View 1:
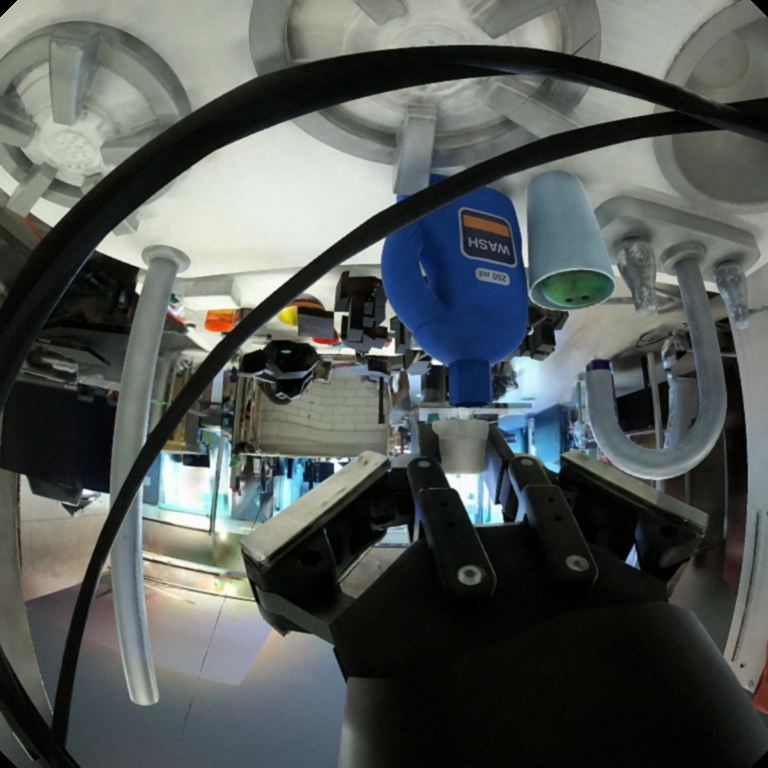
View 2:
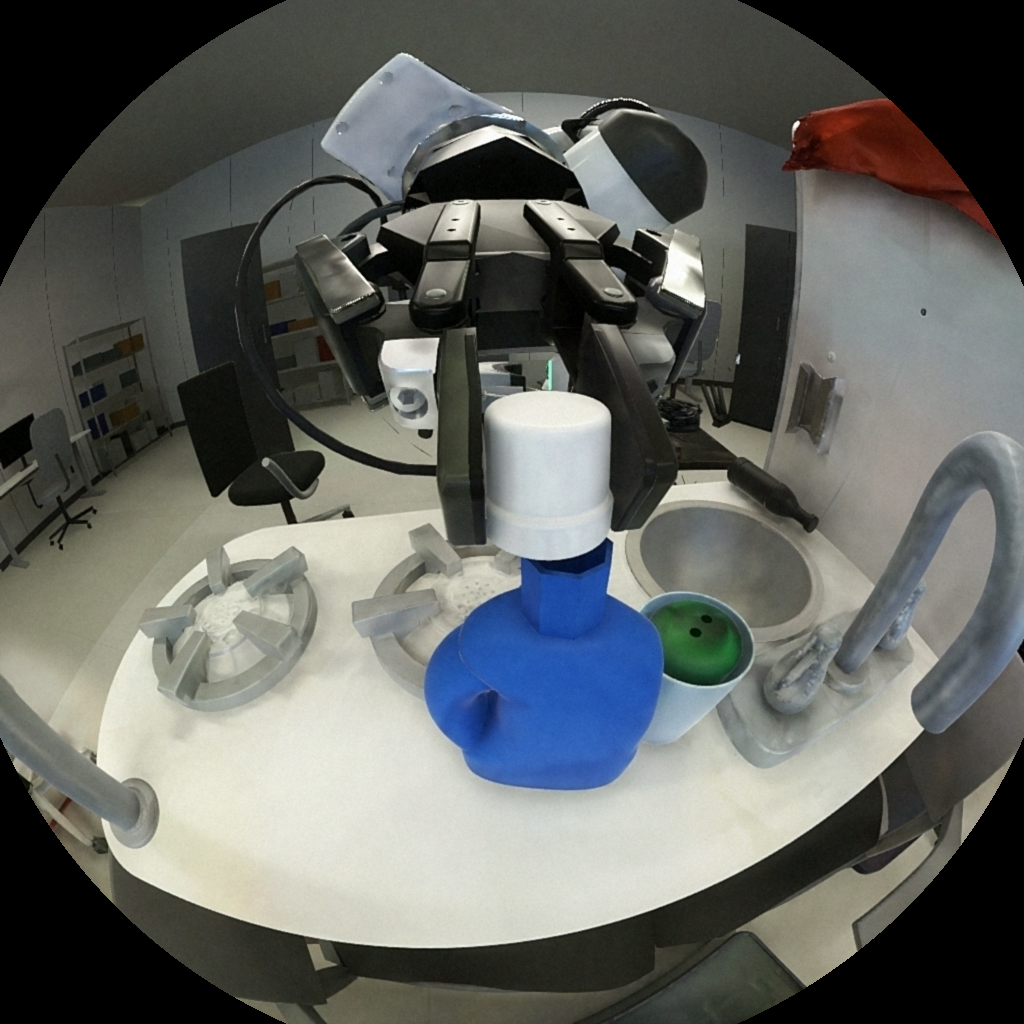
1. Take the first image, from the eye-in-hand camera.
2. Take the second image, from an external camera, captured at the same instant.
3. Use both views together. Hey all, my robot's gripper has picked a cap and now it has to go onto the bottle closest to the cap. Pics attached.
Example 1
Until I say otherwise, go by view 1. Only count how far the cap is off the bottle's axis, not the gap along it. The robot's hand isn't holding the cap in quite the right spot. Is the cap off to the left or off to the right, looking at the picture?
It's off to the left.

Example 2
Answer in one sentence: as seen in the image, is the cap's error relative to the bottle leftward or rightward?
Its error is leftward.

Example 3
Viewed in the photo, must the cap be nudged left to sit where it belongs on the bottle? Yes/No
No
